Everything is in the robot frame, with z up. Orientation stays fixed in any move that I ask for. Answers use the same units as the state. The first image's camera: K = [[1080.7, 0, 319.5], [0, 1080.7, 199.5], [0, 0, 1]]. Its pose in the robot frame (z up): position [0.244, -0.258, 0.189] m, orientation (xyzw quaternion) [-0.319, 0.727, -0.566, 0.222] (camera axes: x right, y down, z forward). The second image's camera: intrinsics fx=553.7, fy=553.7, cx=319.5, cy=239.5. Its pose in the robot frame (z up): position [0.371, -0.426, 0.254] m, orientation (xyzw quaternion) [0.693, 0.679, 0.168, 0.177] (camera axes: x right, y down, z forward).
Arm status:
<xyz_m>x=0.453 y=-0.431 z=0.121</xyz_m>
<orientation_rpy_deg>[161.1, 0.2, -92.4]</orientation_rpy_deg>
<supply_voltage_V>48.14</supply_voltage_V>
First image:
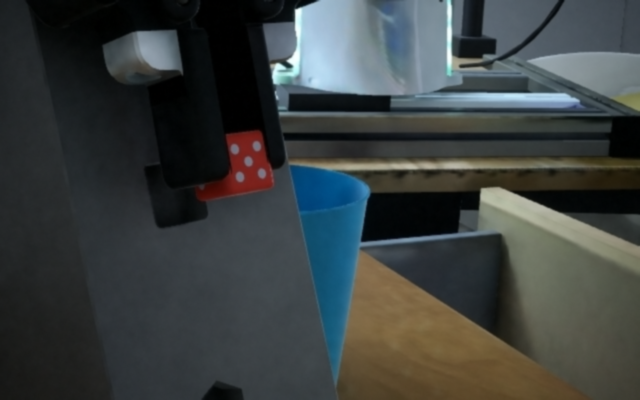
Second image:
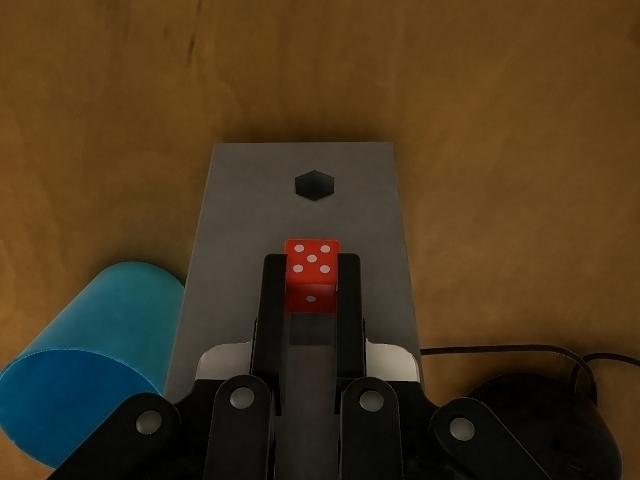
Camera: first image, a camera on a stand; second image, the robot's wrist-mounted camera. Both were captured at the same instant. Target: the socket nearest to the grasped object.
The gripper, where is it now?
x=0.453 y=-0.431 z=0.121
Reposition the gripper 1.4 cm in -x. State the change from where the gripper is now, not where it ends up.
x=-0.014 y=0.000 z=0.000
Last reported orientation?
[161.1, 0.2, -92.4]
